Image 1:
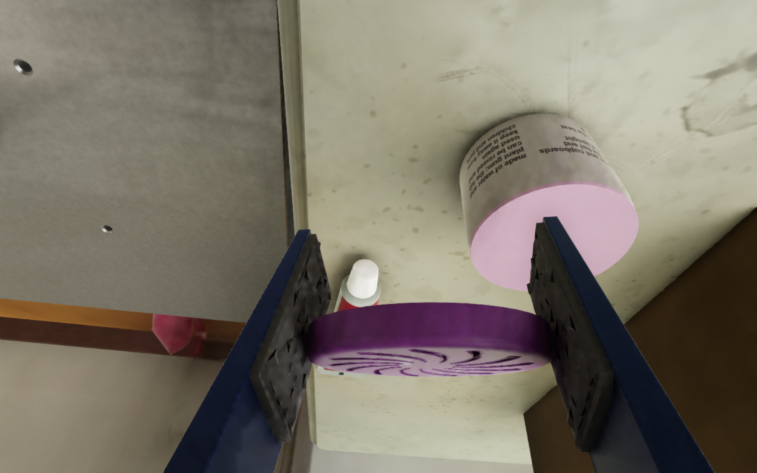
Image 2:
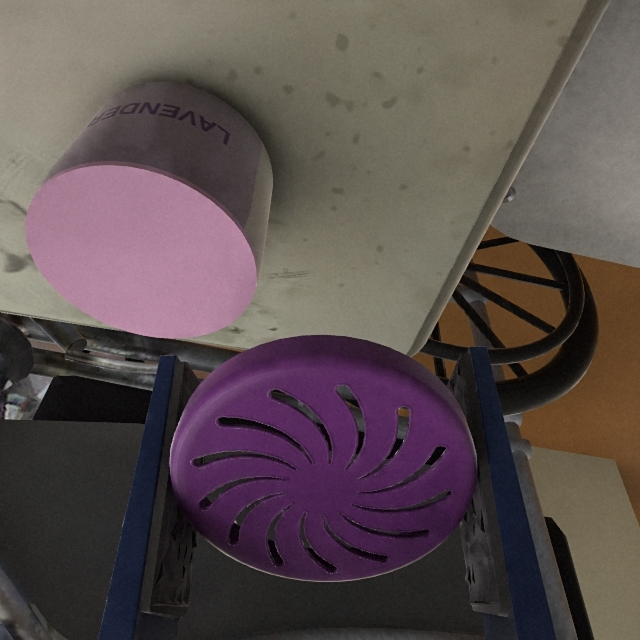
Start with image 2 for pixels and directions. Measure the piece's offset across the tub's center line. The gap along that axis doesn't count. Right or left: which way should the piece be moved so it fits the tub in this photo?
left
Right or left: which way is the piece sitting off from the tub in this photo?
right
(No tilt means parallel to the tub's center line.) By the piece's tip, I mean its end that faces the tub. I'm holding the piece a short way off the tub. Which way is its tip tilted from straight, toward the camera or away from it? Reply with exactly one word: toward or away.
away
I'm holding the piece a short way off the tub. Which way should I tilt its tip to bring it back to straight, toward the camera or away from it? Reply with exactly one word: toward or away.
toward
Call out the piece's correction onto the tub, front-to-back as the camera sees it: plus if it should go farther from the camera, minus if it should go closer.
-2.7 mm
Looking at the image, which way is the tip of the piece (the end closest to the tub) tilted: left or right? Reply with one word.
right
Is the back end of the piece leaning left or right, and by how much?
Left, 4°
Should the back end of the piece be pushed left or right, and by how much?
Right, 4°
